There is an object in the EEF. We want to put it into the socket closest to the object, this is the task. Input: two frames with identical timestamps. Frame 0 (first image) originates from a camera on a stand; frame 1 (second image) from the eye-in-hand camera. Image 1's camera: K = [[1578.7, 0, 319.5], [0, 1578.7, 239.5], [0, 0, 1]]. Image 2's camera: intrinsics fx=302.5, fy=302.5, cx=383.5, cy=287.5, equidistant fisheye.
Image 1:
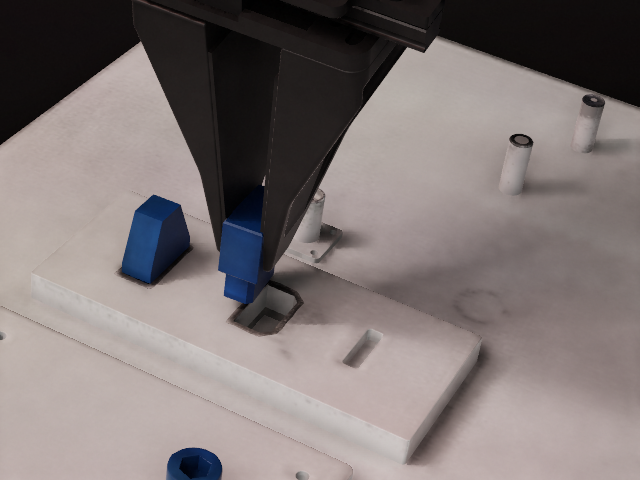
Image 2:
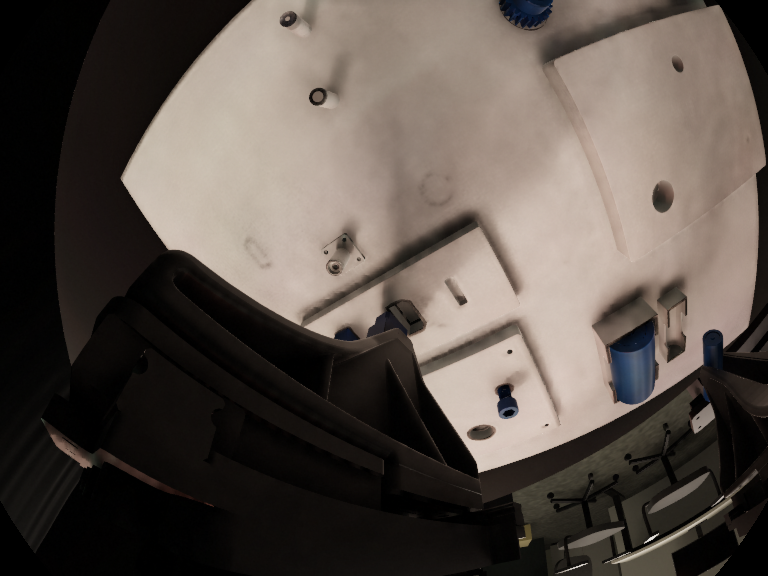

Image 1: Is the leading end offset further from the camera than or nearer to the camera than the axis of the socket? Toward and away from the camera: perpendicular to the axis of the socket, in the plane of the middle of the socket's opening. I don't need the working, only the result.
further
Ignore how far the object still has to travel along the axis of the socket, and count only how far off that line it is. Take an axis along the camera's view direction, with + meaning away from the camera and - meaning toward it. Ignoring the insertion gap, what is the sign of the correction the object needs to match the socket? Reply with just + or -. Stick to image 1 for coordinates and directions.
-
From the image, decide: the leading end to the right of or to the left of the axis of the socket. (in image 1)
left
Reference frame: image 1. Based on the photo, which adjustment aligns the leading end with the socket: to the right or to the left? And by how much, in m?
right, 0.006 m
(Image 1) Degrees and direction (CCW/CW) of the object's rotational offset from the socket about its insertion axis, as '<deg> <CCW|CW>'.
5 CCW
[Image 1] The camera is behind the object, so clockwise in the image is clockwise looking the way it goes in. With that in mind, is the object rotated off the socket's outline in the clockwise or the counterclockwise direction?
It's rotated off in the counterclockwise direction.
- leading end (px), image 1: x=249, y=283
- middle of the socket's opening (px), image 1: x=268, y=309
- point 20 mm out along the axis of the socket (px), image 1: x=275, y=251
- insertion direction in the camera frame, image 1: [-0.13, 0.79, 0.60]
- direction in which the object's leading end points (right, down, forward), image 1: [-0.12, 0.79, 0.61]
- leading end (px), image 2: x=392, y=325
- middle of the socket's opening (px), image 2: x=407, y=317
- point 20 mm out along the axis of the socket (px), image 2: x=405, y=341
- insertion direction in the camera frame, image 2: [0.12, -0.48, 0.87]
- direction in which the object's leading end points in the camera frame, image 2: [0.11, -0.48, 0.87]
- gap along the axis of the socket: 0.004 m
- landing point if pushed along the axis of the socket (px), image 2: x=393, y=320
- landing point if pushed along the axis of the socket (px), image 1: x=248, y=294
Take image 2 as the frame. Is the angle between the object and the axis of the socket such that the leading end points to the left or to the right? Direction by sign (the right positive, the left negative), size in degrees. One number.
0
